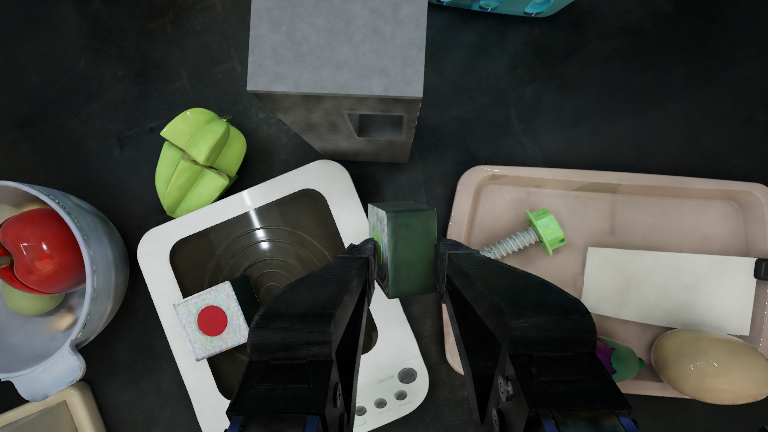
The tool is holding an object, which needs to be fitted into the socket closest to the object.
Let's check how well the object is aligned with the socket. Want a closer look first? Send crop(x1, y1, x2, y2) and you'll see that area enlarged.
crop(250, 40, 530, 320)
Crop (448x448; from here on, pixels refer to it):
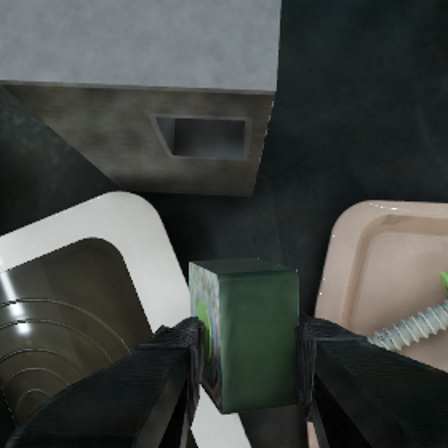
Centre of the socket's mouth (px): [204, 140]
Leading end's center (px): [237, 264]
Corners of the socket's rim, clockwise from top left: [153, 116], [246, 120], [243, 158], [172, 155]
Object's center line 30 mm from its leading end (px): [240, 364]
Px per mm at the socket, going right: 3.5
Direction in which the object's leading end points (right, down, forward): [-0.03, -0.99, -0.15]
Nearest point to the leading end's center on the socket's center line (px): [197, 262]
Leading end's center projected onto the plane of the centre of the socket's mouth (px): [244, 142]

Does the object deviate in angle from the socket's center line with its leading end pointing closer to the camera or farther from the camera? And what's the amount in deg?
Closer, 8.6°

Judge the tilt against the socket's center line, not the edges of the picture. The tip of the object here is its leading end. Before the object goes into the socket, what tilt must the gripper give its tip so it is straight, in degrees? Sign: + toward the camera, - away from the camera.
-8.6°

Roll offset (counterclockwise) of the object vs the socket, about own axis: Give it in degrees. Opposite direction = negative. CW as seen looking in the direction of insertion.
-16.5

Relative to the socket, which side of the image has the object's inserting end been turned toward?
Left

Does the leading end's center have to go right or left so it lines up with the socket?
Left

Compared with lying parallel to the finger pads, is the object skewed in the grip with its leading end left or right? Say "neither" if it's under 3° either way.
neither

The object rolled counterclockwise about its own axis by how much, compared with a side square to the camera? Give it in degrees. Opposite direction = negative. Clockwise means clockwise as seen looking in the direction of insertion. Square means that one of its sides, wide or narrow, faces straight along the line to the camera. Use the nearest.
-16.9

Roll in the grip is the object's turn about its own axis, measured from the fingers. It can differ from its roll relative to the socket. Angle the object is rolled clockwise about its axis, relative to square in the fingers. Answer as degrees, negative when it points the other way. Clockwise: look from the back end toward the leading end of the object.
15.4
